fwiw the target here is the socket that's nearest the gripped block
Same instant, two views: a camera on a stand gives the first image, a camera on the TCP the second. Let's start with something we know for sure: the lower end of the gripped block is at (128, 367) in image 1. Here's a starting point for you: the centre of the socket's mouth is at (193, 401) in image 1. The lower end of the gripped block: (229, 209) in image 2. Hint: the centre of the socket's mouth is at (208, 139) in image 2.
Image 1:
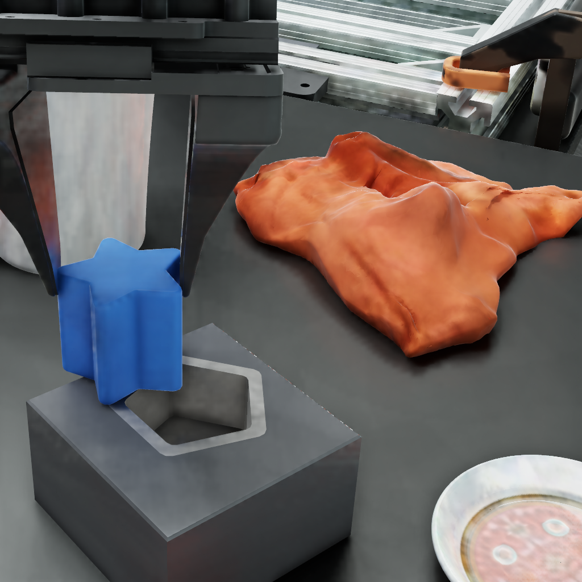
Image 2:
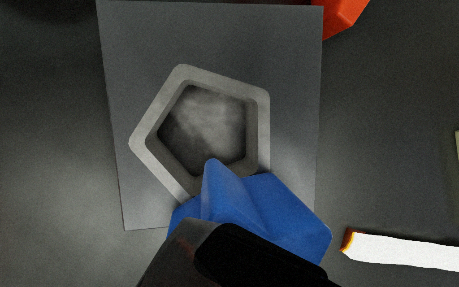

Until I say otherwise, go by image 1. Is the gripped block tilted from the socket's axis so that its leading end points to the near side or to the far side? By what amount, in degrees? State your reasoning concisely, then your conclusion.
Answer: If it were straight, the gripped block would be seen about 53° from end-on
It's seen about 54° from end-on
Its tail end leans 54 - 53 = 1° to the far side, so its leading end points to the near side
Final answer: Near side, 1 deg
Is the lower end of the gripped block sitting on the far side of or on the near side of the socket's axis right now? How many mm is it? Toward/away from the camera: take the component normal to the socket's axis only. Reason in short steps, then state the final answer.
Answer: Leading end at (128, 367), socket at (193, 401)
Gap along the axis ≈ 0.6 mm
Pushed straight in, it lands at (128, 368)
Its miss has a component of 34.4 px to the far side
Scale that way ≈ 1.81 px/mm
Offset = 34.4 / 1.81 = 19.0 mm
Final answer: Far side, 19.0 mm
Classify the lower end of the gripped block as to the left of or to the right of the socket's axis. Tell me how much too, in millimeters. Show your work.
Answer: Leading end at (128, 367), socket at (193, 401)
Gap along the axis ≈ 0.6 mm
Pushed straight in, it lands at (128, 368)
Its miss has a component of 64.7 px left
Scale that way ≈ 2.95 px/mm
Offset = 64.7 / 2.95 = 21.9 mm
Final answer: Left, 21.9 mm
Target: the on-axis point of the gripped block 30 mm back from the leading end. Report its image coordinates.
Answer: (125, 294)
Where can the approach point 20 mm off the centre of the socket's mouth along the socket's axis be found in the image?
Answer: (193, 353)
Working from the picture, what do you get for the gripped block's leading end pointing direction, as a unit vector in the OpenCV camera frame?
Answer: [-0.05, 0.84, 0.54]
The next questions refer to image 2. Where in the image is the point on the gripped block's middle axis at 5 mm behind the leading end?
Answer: (231, 215)
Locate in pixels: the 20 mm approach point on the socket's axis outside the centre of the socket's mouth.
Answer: (211, 150)
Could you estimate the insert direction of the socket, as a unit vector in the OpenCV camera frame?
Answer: [-0.13, -0.17, 0.98]
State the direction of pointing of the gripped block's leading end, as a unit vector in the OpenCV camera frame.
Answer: [-0.13, -0.19, 0.97]
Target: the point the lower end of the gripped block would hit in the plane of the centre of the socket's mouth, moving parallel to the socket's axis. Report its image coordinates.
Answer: (229, 208)
